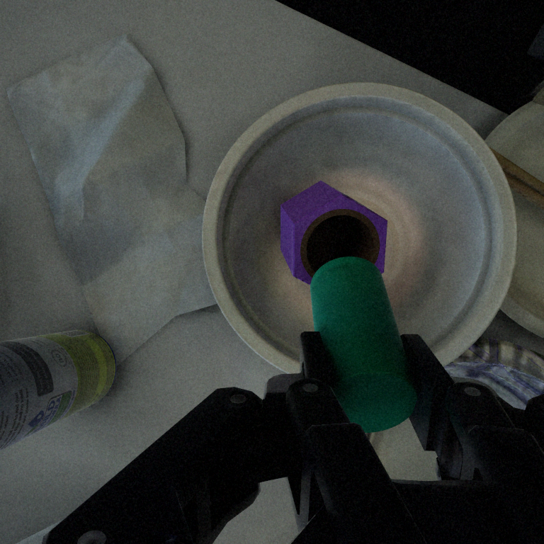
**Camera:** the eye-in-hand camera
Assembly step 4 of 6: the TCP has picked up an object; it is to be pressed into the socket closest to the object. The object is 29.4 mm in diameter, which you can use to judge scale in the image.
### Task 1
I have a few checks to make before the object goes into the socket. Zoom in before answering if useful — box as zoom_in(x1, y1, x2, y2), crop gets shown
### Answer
zoom_in(250, 140, 530, 420)
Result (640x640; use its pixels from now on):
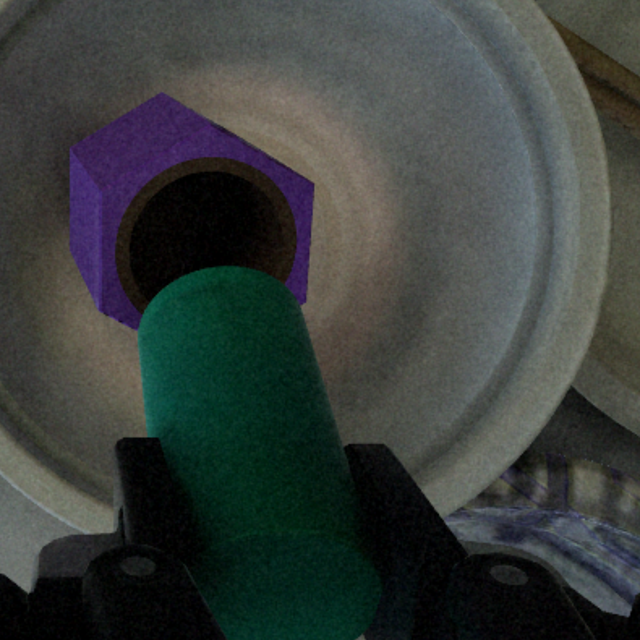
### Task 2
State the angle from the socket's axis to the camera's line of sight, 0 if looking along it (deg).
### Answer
21
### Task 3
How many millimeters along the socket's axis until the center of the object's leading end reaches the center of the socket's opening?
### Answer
20 mm
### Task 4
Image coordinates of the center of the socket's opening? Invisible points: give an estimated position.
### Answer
[206, 248]
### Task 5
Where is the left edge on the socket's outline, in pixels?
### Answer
[129, 251]
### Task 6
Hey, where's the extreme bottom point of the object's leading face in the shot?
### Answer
[212, 394]
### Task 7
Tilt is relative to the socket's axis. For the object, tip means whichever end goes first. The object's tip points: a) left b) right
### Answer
b
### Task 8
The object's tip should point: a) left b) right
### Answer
a
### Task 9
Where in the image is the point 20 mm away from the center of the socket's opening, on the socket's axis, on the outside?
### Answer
[234, 279]
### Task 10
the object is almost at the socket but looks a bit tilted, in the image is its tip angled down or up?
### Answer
its tip is angled up.
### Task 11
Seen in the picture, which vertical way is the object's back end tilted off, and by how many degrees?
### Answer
Down, 18°
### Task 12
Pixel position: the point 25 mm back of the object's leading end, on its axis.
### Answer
[239, 429]
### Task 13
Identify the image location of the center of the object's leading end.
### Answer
[220, 332]
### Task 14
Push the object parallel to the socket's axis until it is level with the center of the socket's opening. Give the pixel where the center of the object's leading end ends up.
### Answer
[193, 297]
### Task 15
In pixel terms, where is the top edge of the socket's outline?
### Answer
[210, 171]
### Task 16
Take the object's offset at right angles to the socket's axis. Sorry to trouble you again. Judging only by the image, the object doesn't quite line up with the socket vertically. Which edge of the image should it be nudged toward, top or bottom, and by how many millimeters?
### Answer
Top, 10 mm
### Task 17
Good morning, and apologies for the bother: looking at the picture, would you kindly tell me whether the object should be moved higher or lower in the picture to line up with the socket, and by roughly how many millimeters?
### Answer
Higher, by 10 mm
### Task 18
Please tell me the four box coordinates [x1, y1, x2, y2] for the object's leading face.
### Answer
[137, 264, 303, 394]
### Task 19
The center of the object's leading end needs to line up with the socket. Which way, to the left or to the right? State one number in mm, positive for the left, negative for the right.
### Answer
-2
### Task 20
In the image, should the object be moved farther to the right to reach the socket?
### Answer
Yes
